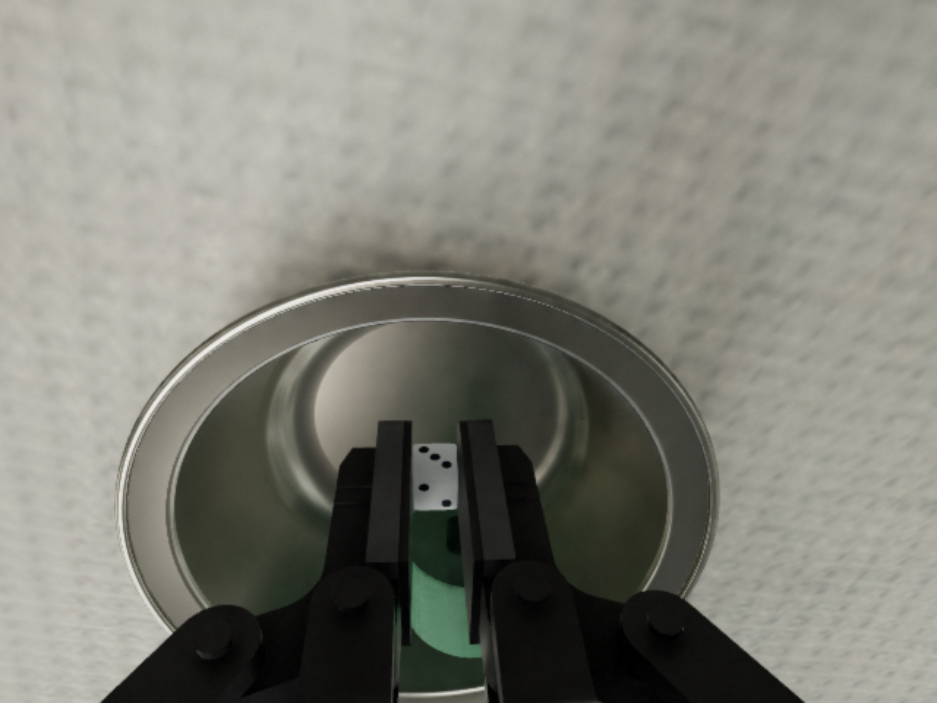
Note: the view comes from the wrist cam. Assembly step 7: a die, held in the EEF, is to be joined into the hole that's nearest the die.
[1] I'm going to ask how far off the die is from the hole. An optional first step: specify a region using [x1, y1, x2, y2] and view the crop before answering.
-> [320, 370, 570, 620]
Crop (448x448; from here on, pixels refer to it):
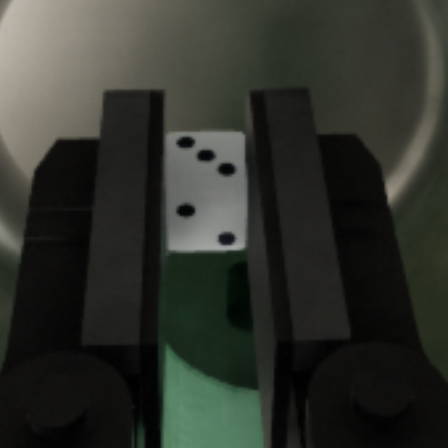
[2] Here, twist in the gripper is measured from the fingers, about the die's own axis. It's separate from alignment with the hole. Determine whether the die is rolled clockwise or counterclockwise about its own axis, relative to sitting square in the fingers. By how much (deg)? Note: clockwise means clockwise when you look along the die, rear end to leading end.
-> clockwise, 1 degree
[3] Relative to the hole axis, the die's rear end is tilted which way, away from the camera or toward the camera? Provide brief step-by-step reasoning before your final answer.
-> Leading end at [205, 224]
10 mm back along its center line: [205, 163]
If it were straight, that would be at [205, 159]
The difference has a component of 4.2 px toward the camera
At about 5.32 px/mm, that's 4.2 / 5.32 = 0.8 mm
Its rear end leans asin(0.8 / 10) = 5° that way, so its leading end points away from the camera
Answer: toward
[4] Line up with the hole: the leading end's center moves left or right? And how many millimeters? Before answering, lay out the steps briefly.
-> Leading end at [205, 224], hole at [274, 294]
Gap along the axis ≈ 14.1 mm
Pushed straight in, it lands at [205, 309]
Its miss has a component of 68.5 px left
Scale that way ≈ 7.77 px/mm
Offset = 68.5 / 7.77 = 8.8 mm
Answer: right, 8.8 mm
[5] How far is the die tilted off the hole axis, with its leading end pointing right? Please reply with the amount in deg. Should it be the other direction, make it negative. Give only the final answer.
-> 0
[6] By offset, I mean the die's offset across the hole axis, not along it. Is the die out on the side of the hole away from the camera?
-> No
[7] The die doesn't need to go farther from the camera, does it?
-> Yes, it does.
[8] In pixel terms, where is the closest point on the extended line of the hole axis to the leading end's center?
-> [277, 210]
